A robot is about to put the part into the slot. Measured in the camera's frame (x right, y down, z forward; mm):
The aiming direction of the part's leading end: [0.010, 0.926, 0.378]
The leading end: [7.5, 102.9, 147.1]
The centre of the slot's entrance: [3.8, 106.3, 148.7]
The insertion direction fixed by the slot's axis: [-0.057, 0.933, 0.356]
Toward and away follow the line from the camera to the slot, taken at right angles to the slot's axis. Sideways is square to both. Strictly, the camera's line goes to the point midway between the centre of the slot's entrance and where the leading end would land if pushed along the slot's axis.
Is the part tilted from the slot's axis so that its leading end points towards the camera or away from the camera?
away
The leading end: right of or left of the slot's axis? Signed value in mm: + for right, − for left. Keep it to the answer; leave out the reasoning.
3.5
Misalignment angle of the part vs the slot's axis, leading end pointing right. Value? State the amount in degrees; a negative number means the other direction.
3.6
